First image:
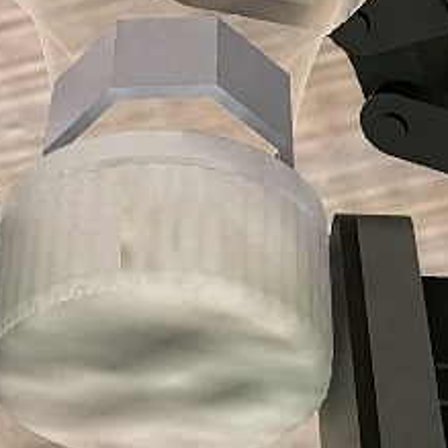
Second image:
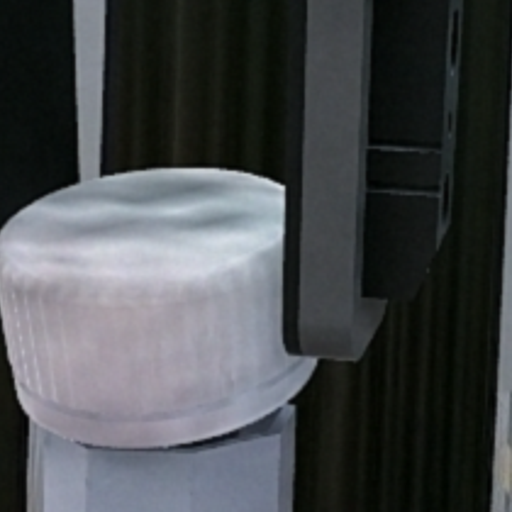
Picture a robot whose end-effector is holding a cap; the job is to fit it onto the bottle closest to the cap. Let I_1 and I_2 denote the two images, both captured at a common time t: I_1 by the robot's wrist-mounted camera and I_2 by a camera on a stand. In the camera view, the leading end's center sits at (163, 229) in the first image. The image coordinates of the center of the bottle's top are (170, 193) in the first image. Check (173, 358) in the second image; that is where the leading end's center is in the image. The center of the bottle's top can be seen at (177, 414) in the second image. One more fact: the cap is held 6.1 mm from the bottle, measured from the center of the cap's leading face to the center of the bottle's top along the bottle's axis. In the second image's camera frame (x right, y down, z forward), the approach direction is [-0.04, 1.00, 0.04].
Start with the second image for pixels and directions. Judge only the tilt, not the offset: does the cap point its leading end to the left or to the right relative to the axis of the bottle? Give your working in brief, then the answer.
Leading end at (173, 358)
10 mm back along its center line: (165, 276)
If it were straight, that would be at (176, 267)
The difference has a component of 10.7 px to the left
At about 9.77 px/mm, that's 10.7 / 9.77 = 1.1 mm
Its rear end leans asin(1.1 / 10) = 6° that way, so its leading end points to the right
Final answer: Right
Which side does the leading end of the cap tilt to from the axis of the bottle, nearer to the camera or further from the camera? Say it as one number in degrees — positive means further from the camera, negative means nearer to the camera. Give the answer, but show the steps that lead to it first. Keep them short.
If it were straight, the cap would be seen about 77° from end-on
It's seen about 59° from end-on
Its rear end leans 77 - 59 = 18° nearer to the camera, so its leading end points further from the camera
Final answer: 18
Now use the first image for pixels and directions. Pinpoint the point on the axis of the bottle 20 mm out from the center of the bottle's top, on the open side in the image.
(164, 322)
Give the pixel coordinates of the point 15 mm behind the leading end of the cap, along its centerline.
(158, 367)
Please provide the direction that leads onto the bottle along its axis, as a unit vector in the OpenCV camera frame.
[0.01, -0.49, 0.87]
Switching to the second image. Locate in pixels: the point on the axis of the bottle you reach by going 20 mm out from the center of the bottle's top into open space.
(182, 232)
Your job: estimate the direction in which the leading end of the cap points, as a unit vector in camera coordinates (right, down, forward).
[-0.02, 0.93, 0.37]
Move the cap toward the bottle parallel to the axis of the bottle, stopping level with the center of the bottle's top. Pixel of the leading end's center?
(172, 414)
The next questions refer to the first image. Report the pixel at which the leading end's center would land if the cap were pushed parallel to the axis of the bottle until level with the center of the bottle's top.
(165, 192)
